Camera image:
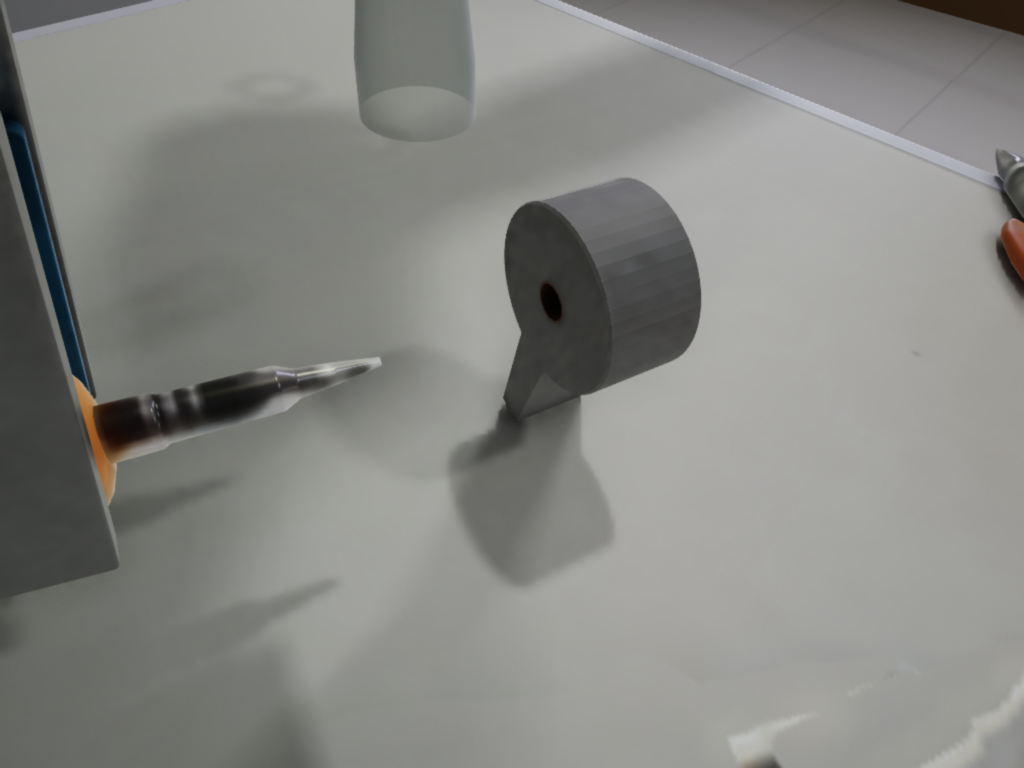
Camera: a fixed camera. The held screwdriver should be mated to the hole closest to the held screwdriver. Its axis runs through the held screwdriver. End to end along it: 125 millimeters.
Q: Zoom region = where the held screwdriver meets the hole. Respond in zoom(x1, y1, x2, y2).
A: zoom(160, 160, 610, 610)
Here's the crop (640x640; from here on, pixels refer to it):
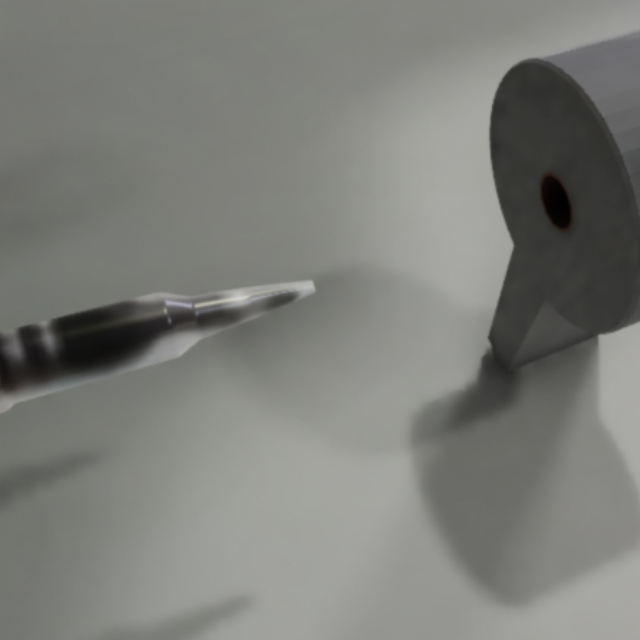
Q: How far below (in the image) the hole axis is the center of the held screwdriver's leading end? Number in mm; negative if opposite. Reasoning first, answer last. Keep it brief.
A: Leading end at [312, 286], hole at [556, 202]
Gap along the axis ≈ 35.0 mm
Pushed straight in, it lands at [557, 203]
Its miss has a component of 1.6 px down in the image
Scale that way ≈ 7.43 px/mm
Offset = 1.6 / 7.43 = 0.2 mm
So: 0.2
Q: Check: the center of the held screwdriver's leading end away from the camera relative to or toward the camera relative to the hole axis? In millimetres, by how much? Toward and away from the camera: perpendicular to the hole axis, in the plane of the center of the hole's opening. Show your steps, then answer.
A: Leading end at [312, 286], hole at [556, 202]
Gap along the axis ≈ 35.0 mm
Pushed straight in, it lands at [557, 203]
Its miss has a component of 1.1 px toward the camera
Scale that way ≈ 3.3 px/mm
Offset = 1.1 / 3.3 = 0.3 mm
So: Toward, 0.3 mm
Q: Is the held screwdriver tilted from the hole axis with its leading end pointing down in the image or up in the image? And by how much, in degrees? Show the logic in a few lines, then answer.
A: Leading end at [312, 286]
30 mm back along its center line: [50, 356]
If it were straight, that would be at [56, 372]
The difference has a component of 17.7 px up in the image
At about 9.14 px/mm, that's 17.7 / 9.14 = 1.9 mm
Its tail end leans asin(1.9 / 30) = 4° that way, so its leading end points down in the image
So: Down, 4°
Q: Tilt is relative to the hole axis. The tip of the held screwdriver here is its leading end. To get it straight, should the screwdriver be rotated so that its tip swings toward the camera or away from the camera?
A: Toward the camera
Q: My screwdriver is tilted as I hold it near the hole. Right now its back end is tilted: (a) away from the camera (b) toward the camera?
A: b
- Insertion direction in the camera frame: [0.87, -0.33, 0.36]
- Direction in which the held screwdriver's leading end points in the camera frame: [0.88, -0.27, 0.39]
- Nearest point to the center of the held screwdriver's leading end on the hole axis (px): [311, 284]
